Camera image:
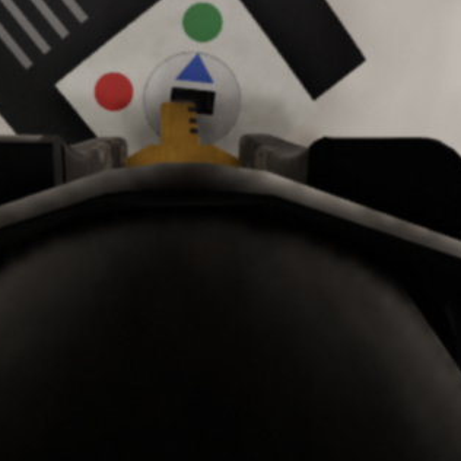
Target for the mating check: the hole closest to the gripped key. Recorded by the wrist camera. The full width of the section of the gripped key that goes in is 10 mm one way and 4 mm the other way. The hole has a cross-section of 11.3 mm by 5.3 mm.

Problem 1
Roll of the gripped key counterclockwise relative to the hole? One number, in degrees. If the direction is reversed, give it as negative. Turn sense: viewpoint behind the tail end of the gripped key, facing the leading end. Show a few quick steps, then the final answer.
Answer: Across its leading end, its midline runs from (161, 104) to (192, 104)
Matched to the hole, that would run from (161, 102) to (192, 105)
So it's rolled about 6° counterclockwise
Answer: 6
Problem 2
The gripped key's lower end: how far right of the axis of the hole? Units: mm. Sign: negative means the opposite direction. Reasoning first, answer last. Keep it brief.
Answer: Leading end at (177, 104), hole at (192, 101)
Gap along the axis ≈ 5.7 mm
Pushed straight in, it lands at (176, 100)
Its miss has a component of 15.7 px left
Scale that way ≈ 3.29 px/mm
Offset = 15.7 / 3.29 = 4.8 mm
Answer: -4.8
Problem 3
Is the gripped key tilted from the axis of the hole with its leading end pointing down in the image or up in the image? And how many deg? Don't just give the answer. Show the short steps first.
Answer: Leading end at (177, 104)
20 mm back along its center line: (179, 143)
If it were straight, that would be at (179, 118)
The difference has a component of 25.3 px down in the image
At about 3.73 px/mm, that's 25.3 / 3.73 = 6.8 mm
Its tail end leans asin(6.8 / 20) = 20° that way, so its leading end points up in the image
Answer: Up, 20°
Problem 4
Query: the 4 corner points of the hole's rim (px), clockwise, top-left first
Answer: (173, 89), (213, 93), (210, 112), (171, 108)
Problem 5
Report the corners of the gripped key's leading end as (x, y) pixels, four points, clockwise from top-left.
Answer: (161, 99), (192, 99), (192, 108), (161, 108)
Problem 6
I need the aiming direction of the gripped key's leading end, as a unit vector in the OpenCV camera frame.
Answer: [-0.02, -0.56, 0.83]
